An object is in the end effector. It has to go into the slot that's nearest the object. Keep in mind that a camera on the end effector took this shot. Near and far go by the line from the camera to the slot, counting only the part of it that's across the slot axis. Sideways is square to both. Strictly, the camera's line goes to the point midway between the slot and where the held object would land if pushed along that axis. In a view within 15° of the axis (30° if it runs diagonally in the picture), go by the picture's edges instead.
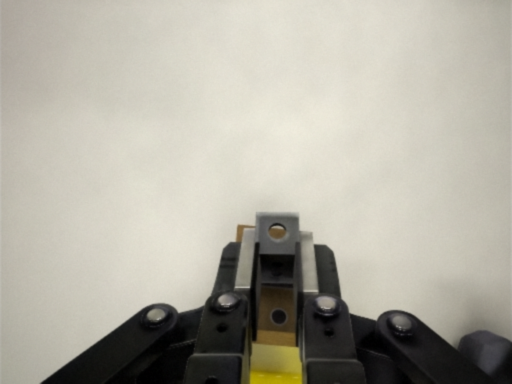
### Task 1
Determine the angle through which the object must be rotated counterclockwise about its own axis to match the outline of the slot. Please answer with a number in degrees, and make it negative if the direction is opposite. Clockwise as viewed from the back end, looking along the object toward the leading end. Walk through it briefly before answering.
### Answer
Across its leading end, its midline runs from (257, 279) to (296, 280)
Matched to the slot, that would run from (257, 278) to (296, 280)
So it's rolled about 1° counterclockwise
Final answer: -1
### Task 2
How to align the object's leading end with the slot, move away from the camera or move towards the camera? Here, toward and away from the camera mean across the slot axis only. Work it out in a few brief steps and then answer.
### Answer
Leading end at (276, 279), slot at (280, 280)
Gap along the axis ≈ 2.5 mm
Pushed straight in, it lands at (276, 281)
Its miss has a component of 2.9 px towards the camera
Scale that way ≈ 2.34 px/mm
Offset = 2.9 / 2.34 = 1.2 mm
Final answer: away
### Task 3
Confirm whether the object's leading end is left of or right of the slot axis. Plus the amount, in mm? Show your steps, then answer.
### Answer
Leading end at (276, 279), slot at (280, 280)
Gap along the axis ≈ 2.5 mm
Pushed straight in, it lands at (276, 281)
Its miss has a component of 3.1 px left
Scale that way ≈ 2.53 px/mm
Offset = 3.1 / 2.53 = 1.2 mm
Final answer: 1.2 mm left
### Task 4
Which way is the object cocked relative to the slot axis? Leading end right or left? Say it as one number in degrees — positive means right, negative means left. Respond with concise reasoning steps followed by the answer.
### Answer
Leading end at (276, 279)
20 mm back along its center line: (277, 258)
If it were straight, that would be at (285, 258)
The difference has a component of 8.0 px left
At about 2.84 px/mm, that's 8.0 / 2.84 = 2.8 mm
Its back end leans asin(2.8 / 20) = 8° that way, so its leading end points right
Final answer: 8
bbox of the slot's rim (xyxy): [257, 271, 302, 289]
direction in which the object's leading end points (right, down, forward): [0.04, 0.55, 0.83]
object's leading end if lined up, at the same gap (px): (281, 278)
